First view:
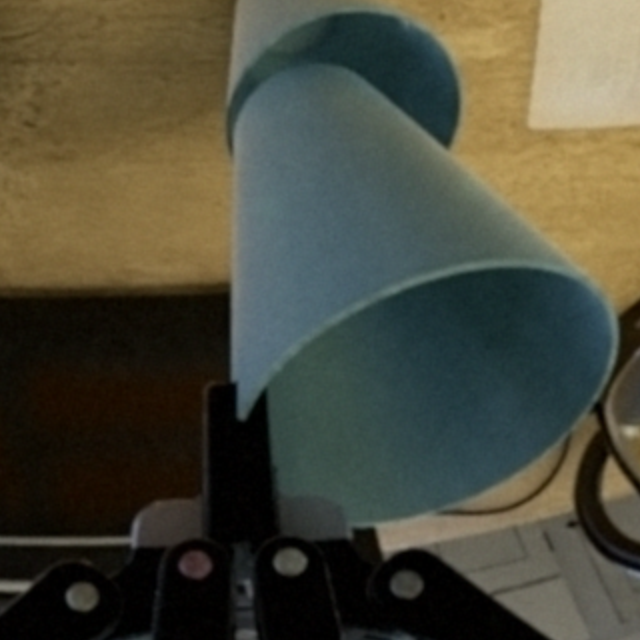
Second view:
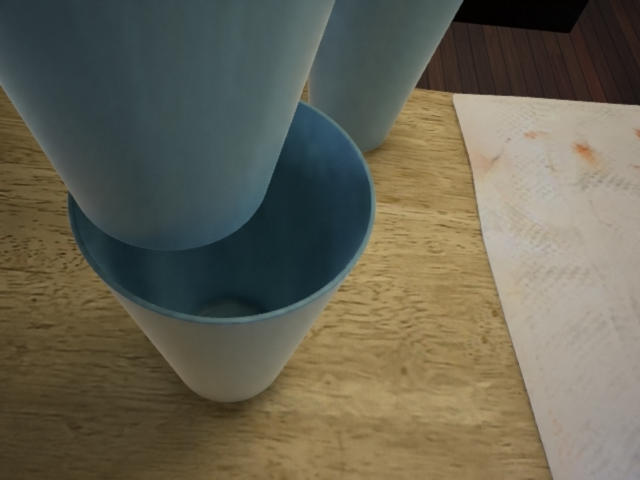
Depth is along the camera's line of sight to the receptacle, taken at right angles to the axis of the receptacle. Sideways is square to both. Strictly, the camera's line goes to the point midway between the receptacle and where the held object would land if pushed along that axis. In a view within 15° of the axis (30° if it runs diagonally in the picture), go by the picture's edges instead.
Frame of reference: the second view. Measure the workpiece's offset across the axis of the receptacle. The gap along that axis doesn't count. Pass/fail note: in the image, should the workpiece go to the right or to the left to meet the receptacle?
To the right
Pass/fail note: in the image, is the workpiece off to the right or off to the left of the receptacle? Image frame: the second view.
Off to the left
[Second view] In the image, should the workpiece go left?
No
